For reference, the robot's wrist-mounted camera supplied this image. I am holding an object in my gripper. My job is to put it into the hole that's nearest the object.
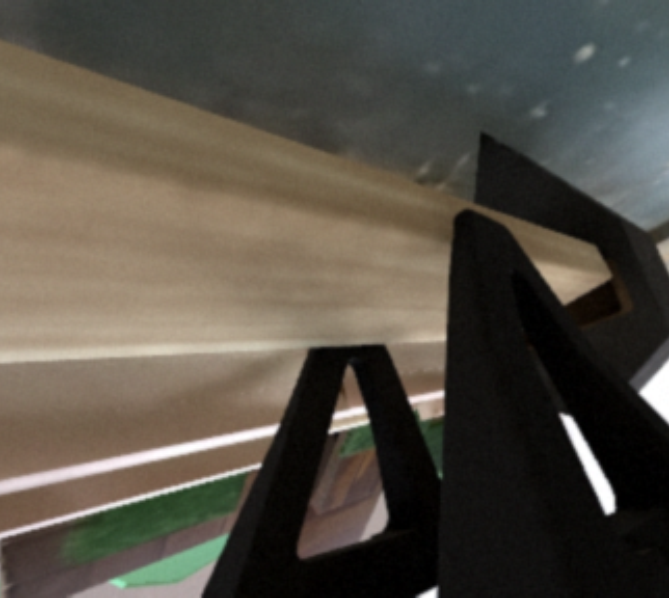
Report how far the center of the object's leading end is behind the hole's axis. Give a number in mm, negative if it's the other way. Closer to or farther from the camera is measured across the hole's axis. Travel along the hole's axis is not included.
-1

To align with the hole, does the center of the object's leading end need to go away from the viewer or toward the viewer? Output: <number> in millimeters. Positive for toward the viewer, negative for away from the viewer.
-1

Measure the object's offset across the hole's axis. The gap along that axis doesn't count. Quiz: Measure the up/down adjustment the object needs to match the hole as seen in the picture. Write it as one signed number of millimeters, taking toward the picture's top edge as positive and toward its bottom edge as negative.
-7 mm

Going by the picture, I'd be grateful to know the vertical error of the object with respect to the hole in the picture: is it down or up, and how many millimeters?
Up, 7 mm

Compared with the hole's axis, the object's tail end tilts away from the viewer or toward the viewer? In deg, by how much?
Away, 1 degree

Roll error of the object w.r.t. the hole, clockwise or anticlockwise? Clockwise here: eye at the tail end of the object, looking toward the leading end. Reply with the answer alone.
Anticlockwise

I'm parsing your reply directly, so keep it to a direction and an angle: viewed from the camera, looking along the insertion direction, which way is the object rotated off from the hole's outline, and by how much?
counterclockwise 6°

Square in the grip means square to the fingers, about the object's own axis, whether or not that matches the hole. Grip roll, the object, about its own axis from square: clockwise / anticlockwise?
Anticlockwise

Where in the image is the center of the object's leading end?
(548, 294)

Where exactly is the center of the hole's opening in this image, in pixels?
(549, 314)

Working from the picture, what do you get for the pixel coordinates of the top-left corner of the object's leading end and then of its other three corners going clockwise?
(494, 308), (595, 243), (614, 277), (508, 338)

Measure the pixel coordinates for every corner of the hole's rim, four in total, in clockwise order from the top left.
(490, 317), (603, 264), (623, 310), (503, 356)

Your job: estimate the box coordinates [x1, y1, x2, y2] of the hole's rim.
[490, 264, 623, 356]

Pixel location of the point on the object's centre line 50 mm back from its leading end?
(466, 286)

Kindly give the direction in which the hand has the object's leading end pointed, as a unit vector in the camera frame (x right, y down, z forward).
[0.68, 0.04, 0.73]

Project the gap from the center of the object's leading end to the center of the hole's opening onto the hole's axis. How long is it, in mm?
3 mm

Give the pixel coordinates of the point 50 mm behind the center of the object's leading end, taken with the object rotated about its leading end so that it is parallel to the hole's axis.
(468, 289)
